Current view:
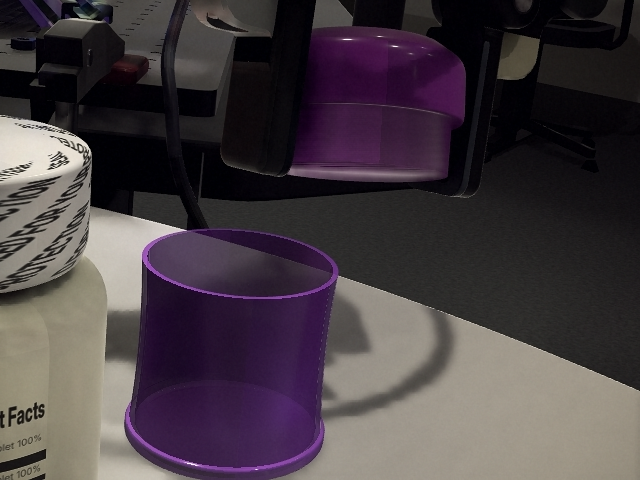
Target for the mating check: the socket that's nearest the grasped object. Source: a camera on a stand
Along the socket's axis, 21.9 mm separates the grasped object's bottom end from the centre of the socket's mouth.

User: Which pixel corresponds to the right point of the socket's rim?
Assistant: (333, 271)
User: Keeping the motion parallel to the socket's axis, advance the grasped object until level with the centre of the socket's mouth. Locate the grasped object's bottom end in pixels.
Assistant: (344, 265)
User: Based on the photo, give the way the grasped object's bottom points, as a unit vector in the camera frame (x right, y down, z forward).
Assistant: [-0.05, 1.00, -0.04]
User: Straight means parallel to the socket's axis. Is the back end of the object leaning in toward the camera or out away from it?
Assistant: away
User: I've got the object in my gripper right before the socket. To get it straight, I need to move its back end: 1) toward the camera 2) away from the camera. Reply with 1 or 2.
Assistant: 1
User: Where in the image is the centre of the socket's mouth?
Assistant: (241, 261)
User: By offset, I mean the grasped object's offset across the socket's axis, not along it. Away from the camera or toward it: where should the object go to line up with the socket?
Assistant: Toward it
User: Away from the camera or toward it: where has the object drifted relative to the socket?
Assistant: Away from it
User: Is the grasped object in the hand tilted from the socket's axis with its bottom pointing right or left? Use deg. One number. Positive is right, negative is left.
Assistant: 3
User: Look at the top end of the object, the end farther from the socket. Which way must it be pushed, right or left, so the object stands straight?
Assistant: Right
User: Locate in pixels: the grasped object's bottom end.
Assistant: (356, 172)
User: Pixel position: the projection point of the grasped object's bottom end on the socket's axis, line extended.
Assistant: (250, 165)
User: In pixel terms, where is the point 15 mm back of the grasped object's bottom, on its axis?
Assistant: (360, 104)
